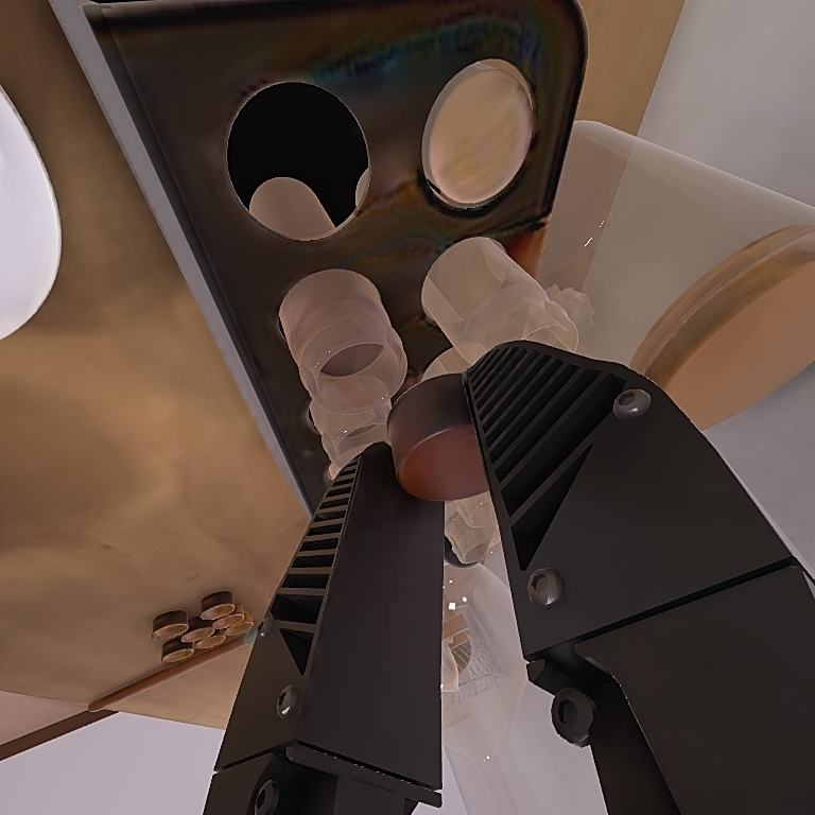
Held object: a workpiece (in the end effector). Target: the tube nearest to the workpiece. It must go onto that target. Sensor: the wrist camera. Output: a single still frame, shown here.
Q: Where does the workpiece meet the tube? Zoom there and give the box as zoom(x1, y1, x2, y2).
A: zoom(230, 210, 580, 560)
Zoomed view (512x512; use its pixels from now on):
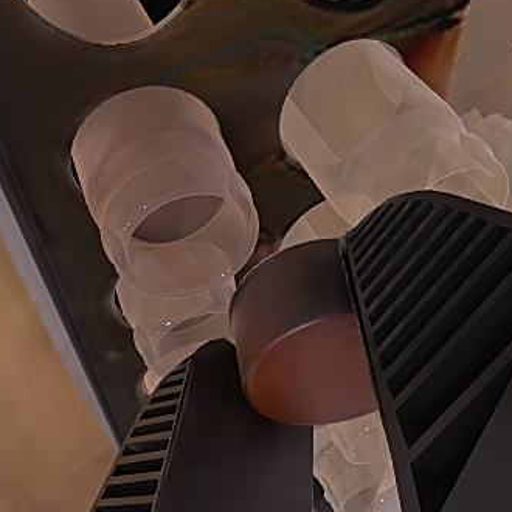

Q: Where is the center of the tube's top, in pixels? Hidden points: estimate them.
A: [190, 248]

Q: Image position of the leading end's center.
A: [318, 304]

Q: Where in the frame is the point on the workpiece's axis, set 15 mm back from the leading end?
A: [339, 377]

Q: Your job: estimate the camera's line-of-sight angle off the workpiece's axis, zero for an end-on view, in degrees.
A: 50°

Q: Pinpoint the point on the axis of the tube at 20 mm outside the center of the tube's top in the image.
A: [229, 334]

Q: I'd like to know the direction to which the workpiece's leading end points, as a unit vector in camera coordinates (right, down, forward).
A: [-0.15, -0.72, 0.68]

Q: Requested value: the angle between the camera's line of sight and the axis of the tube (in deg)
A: 45°

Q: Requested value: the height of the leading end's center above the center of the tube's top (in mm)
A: 15 mm

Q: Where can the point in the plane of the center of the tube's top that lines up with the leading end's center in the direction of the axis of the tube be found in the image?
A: [282, 245]

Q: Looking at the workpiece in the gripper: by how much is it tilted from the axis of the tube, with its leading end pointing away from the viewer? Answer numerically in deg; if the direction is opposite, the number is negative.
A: 6

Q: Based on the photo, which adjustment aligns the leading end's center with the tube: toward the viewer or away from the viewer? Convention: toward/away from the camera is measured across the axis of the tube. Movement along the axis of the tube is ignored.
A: toward

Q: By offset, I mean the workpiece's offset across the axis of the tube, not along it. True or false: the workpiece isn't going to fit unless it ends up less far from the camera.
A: True

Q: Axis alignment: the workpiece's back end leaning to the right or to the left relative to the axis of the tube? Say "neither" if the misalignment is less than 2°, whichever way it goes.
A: left

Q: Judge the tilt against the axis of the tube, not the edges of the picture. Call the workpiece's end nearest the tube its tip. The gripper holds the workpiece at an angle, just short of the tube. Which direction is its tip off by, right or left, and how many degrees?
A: Right, 12 degrees
